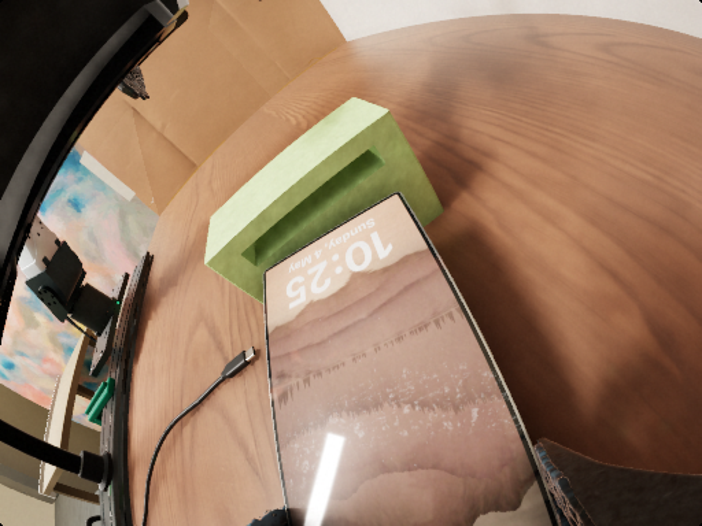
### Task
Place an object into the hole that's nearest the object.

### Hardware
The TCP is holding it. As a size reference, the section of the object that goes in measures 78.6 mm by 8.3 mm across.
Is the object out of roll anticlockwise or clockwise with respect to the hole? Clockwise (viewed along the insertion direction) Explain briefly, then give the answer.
Across its leading end, its midline runs from (270, 272) to (402, 195)
Matched to the hole, that would run from (272, 273) to (400, 193)
So it's rolled about 2° clockwise
Answer: Clockwise
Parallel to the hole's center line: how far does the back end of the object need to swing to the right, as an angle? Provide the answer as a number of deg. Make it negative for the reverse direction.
9
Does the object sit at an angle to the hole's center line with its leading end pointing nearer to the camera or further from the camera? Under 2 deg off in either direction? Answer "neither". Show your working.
If it were straight, the object would be seen about 36° from end-on
It's seen about 42° from end-on
Its back end leans 42 - 36 = 6° further from the camera, so its leading end points nearer to the camera
Answer: Nearer
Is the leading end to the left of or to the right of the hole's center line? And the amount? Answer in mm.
3.1 mm right
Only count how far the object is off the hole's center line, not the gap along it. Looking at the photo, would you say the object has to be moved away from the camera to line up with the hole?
No
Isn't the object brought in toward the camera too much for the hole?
No
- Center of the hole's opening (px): (310, 208)
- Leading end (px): (331, 235)
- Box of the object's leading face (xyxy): [264, 189, 405, 276]
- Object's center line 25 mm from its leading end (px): (340, 274)
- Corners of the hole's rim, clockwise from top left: (240, 254), (374, 144), (386, 163), (256, 267)
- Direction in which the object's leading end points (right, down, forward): [-0.20, -0.72, 0.67]
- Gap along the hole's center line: 7.7 mm
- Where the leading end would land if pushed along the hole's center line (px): (327, 227)
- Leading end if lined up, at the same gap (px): (314, 216)
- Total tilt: 10 deg
